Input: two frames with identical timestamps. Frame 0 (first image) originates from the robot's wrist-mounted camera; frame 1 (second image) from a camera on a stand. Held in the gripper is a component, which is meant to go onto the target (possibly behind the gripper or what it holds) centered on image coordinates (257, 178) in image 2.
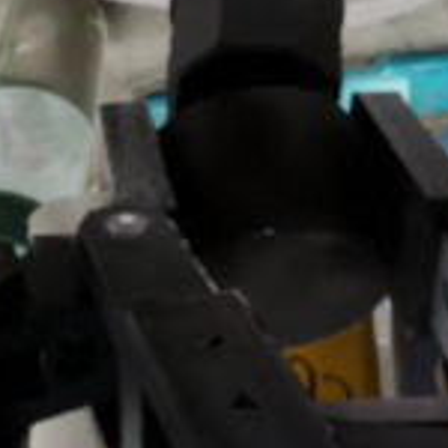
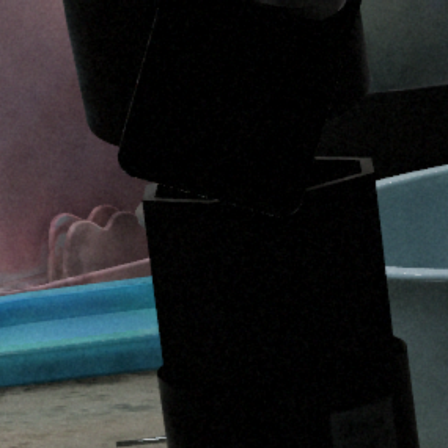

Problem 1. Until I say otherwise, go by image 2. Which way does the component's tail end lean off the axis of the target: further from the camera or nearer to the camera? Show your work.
If it were straight, the component would be seen about 83° from end-on
It's seen about 71° from end-on
Its tail end leans 83 - 71 = 12° nearer to the camera, so its leading end points further from the camera
So: nearer
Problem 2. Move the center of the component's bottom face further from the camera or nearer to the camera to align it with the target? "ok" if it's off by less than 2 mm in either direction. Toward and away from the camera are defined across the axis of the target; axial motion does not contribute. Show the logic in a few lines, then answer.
Image 2: leading end at (228, 102), target at (257, 178)
Image 1: leading end at (246, 159), target at (251, 106)
Let g be the gap along the axis, d the offset away from image 2's camera, and s the offset to the right in image 2
s ≈ -2.2 mm
In image 2 it looks 9.4 mm out along the axis: 0.99 g + 0.15 d = 9.4
In image 1 it looks -0.3 mm across the axis (right is positive): -1.0 d - 0.01 s = -0.3
Solving: g = 9.4 mm, d = 0.3 mm
So: ok
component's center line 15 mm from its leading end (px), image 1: (262, 237)
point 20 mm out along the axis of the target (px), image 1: (245, 203)
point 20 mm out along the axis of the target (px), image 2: (236, 11)
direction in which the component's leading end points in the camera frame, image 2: [0.18, 0.91, 0.37]
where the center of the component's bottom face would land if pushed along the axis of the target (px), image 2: (238, 180)
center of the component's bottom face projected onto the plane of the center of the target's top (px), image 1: (248, 116)
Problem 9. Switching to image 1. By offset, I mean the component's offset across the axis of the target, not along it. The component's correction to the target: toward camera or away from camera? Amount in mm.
Toward camera, 2.2 mm.
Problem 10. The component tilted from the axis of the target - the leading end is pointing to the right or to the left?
left
